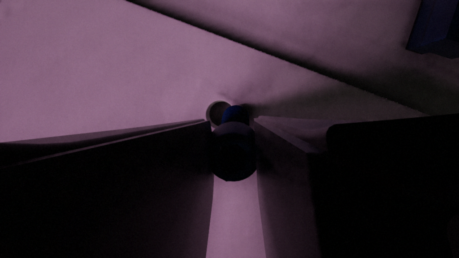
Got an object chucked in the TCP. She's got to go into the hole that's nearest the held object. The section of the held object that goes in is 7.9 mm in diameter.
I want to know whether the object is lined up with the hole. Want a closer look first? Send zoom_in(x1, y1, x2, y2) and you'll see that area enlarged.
zoom_in(160, 70, 270, 180)
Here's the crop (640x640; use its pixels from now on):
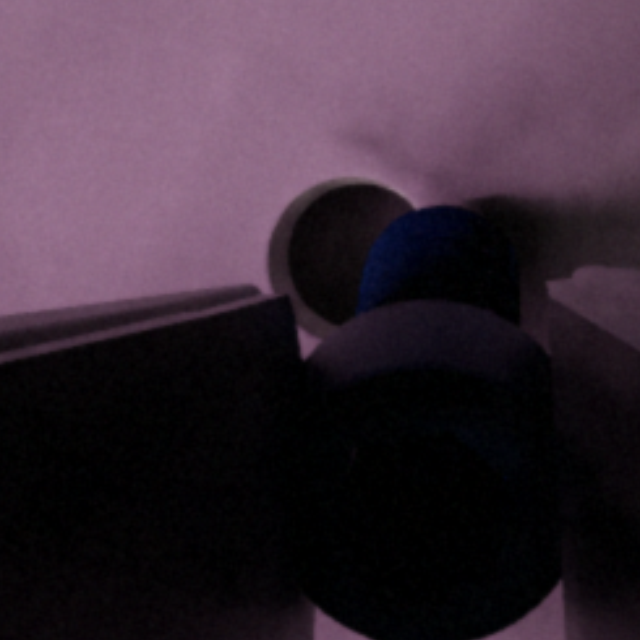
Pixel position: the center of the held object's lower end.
(441, 275)
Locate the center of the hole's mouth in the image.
(352, 260)
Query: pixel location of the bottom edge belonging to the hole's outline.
(352, 343)
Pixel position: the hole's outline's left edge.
(269, 260)
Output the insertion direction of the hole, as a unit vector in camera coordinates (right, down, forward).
[0.01, -0.06, 1.00]
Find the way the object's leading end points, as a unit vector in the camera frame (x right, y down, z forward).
[0.04, -0.36, 0.93]
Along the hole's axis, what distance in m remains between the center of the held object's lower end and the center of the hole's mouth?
Hard to tell when looking along the axis: about 0.000 to 0.011 m. A side view would settle it.
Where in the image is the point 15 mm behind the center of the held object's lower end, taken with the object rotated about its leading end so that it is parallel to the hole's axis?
(443, 283)
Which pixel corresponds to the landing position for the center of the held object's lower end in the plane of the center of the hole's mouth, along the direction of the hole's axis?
(441, 273)
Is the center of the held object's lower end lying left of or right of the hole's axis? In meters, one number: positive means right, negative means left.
0.005
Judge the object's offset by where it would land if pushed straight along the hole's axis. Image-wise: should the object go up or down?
Up
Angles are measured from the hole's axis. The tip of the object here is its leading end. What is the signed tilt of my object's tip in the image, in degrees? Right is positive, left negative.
2°
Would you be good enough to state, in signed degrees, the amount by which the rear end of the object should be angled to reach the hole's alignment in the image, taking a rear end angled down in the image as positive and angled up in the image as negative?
-18°
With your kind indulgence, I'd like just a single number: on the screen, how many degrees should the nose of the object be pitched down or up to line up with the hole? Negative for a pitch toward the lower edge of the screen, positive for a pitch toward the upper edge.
-18°
